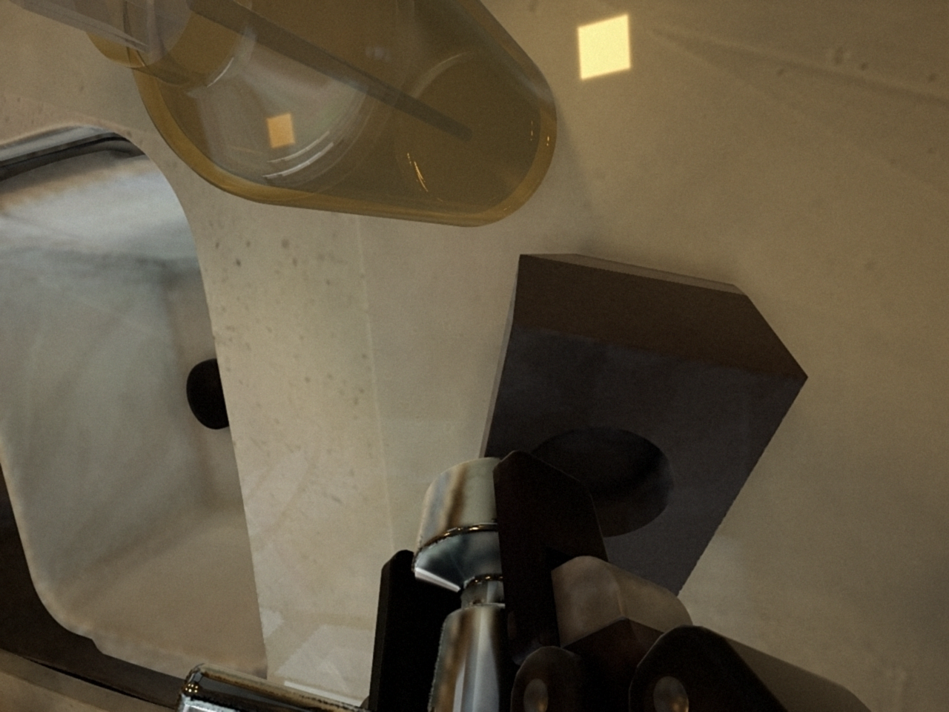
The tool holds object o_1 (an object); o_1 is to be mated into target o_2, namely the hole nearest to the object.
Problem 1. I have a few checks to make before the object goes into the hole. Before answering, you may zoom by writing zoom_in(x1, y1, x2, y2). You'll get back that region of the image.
zoom_in(260, 132, 840, 712)
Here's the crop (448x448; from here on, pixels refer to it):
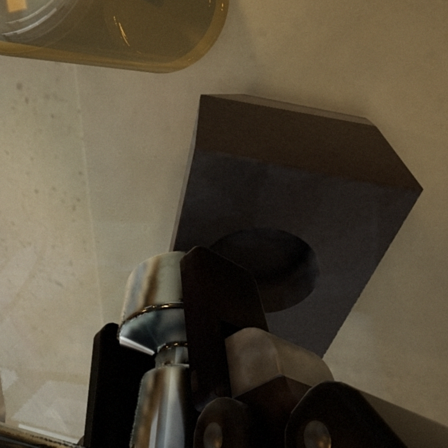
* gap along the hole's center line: 0.0080 m
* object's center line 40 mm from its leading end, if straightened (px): (172, 430)
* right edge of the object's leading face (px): (246, 290)
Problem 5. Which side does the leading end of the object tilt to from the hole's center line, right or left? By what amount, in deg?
left, 2°
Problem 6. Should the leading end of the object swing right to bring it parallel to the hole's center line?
yes
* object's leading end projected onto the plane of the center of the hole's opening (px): (187, 271)
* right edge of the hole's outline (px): (320, 275)
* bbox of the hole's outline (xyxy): [199, 227, 319, 313]
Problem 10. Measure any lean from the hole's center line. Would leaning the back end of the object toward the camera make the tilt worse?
No
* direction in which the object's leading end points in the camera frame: [0.07, -0.58, 0.81]
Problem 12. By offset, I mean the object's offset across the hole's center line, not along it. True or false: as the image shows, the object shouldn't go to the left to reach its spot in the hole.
True
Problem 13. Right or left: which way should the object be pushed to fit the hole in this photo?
It should be pushed to the right.
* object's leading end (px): (185, 290)
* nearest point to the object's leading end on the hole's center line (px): (260, 293)
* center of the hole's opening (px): (258, 273)
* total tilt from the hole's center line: 4°
